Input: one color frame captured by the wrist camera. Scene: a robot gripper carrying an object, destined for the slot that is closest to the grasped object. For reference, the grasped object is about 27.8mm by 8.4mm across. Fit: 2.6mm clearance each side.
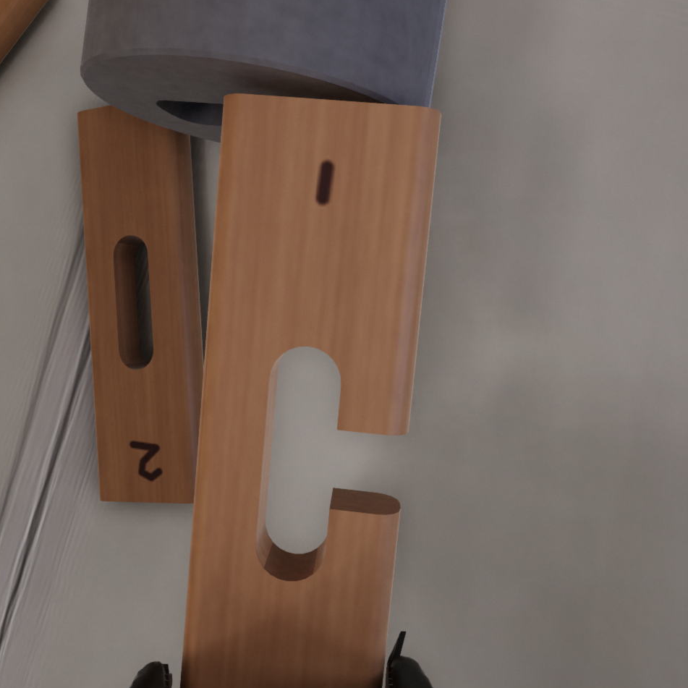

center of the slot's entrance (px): (257, 118)
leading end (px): (331, 108)
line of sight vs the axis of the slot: 77°
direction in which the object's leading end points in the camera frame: [0.09, -0.99, -0.09]
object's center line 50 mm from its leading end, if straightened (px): (275, 485)
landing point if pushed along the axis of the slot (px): (334, 91)
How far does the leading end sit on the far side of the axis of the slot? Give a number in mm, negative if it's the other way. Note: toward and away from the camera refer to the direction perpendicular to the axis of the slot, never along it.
-21
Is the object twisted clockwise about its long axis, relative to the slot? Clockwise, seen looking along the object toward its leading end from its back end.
yes
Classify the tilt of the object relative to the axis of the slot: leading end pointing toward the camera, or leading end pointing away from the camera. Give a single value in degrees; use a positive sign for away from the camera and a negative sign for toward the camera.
-1
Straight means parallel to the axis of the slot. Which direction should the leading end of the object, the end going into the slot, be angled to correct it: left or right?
right
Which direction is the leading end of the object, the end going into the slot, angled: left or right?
left
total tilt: 4°
